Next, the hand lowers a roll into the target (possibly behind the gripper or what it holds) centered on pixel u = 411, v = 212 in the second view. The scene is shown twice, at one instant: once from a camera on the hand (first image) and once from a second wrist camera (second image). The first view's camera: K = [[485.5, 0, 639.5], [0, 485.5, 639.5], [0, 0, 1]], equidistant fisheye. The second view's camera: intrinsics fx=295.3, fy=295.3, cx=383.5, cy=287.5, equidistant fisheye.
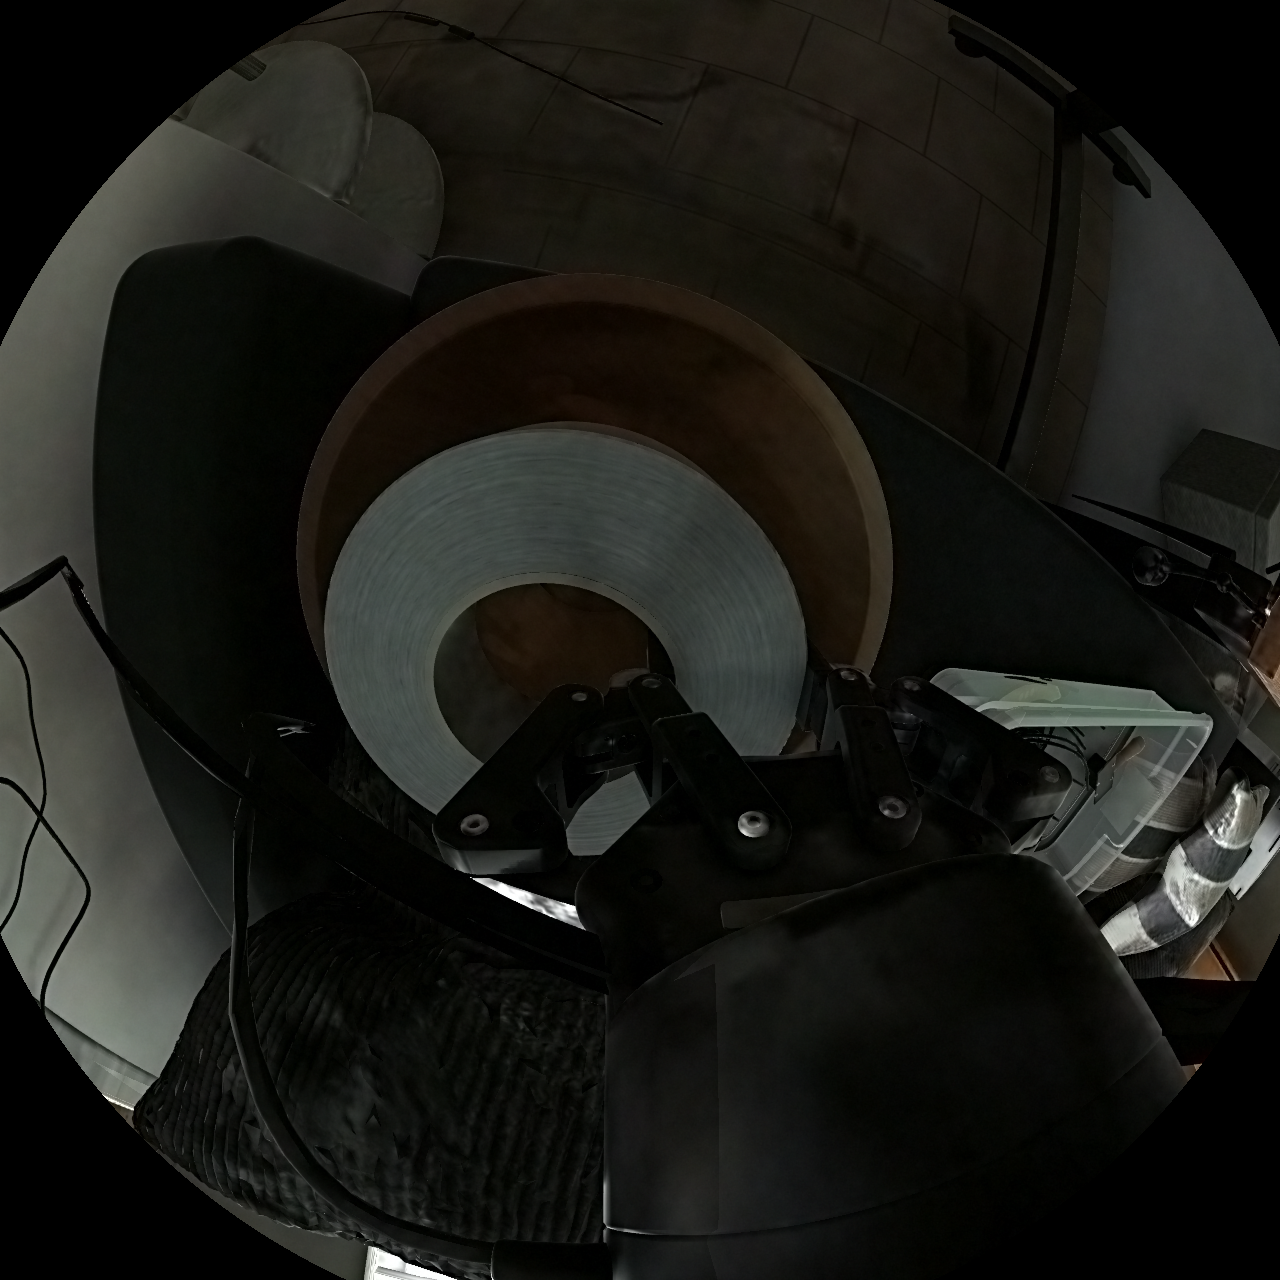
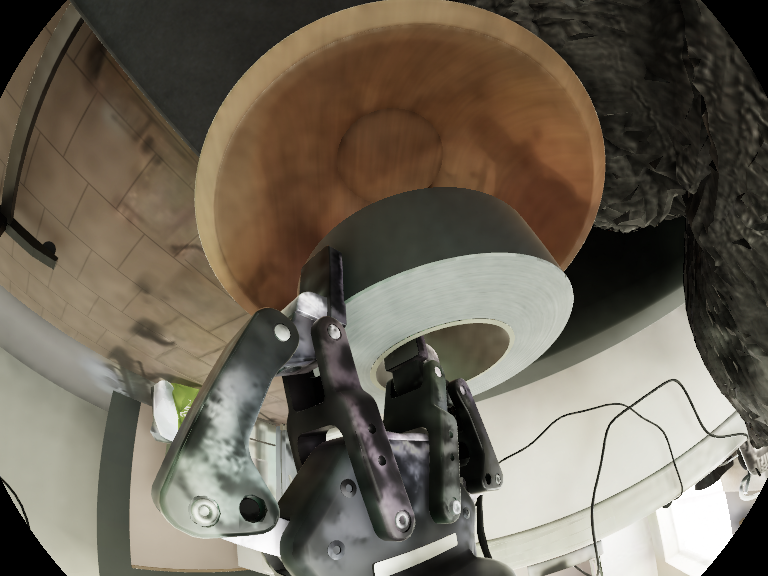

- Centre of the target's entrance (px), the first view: (588, 587)
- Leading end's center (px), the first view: (569, 628)
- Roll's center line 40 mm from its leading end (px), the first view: (555, 685)
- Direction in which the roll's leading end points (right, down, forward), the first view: [-0.02, -0.47, 0.88]
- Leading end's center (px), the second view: (423, 297)
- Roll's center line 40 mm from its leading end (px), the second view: (440, 351)
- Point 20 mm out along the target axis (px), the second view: (417, 226)
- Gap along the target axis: 80.5 mm
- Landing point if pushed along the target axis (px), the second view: (400, 221)
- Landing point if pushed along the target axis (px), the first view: (586, 566)

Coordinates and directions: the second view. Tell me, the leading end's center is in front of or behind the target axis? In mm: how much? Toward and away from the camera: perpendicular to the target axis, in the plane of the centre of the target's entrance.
Behind, 5.6 mm

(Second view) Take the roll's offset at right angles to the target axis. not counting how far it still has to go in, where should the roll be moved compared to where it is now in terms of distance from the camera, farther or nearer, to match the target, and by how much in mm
nearer, 5.6 mm

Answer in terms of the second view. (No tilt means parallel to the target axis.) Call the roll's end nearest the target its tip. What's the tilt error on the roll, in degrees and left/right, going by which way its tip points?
2° left

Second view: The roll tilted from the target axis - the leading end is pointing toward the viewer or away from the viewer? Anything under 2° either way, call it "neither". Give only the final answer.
neither

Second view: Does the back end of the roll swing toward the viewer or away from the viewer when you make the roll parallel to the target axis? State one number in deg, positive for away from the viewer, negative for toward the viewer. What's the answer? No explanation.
+1

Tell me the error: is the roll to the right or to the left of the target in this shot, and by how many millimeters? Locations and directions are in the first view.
To the left, 3.7 millimeters

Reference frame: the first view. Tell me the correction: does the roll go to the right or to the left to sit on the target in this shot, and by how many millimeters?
To the right, 3.7 millimeters
